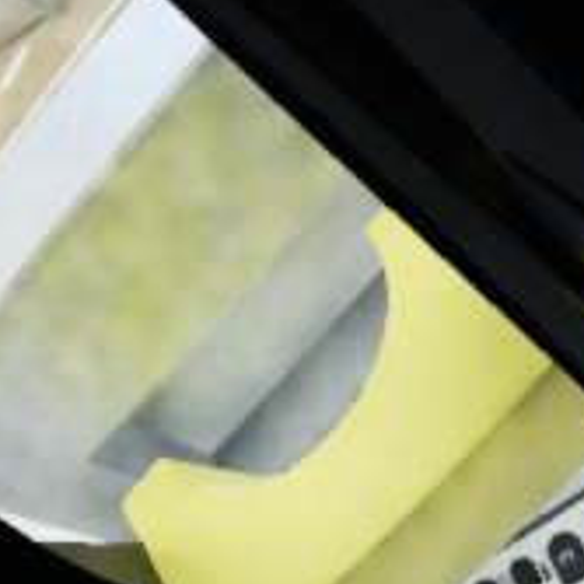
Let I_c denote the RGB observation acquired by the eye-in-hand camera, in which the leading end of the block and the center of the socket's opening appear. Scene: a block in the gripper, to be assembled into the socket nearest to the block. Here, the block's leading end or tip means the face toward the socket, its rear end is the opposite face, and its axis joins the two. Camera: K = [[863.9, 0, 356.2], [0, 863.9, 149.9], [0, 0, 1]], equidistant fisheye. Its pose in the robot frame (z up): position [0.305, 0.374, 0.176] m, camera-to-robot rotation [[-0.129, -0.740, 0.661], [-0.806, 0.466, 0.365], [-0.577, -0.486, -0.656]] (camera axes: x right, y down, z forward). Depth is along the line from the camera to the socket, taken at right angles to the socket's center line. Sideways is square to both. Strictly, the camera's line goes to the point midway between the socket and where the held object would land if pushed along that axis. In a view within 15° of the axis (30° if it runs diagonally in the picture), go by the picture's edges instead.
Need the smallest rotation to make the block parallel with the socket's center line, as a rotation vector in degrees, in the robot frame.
[-2, 5, 2]

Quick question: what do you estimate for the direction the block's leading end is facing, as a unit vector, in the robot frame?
[0.90, 0.42, 0.09]

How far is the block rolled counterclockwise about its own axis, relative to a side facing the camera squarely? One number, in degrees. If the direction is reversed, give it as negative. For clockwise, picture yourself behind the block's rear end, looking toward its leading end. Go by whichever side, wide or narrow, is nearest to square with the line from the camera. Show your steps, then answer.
Across its leading end, its midline runs from (197, 513) to (472, 206)
Square to the camera, that would run from (147, 495) to (500, 245)
So it's rolled about 22° counterclockwise
=> 22

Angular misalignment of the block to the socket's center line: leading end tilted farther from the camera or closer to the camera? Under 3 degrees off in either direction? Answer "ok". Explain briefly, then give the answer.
If it were straight, the block would be seen about 51° from end-on
It's seen about 56° from end-on
Its rear end leans 56 - 51 = 5° farther from the camera, so its leading end points closer to the camera
=> closer

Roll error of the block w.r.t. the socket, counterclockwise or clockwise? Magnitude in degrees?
counterclockwise, 4 degrees

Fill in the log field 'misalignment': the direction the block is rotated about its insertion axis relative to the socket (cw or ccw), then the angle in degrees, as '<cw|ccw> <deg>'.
ccw 4

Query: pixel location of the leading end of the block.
(326, 373)

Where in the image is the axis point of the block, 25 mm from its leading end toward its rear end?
(430, 513)

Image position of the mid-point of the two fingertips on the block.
(350, 434)

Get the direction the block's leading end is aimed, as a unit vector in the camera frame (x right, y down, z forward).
[-0.51, -0.52, 0.69]

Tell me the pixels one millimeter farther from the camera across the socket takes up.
4.8

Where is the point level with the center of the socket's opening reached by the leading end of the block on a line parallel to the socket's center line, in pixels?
(304, 343)

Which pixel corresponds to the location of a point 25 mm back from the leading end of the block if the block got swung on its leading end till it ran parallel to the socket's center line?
(425, 506)

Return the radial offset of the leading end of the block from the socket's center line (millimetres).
0.2 mm
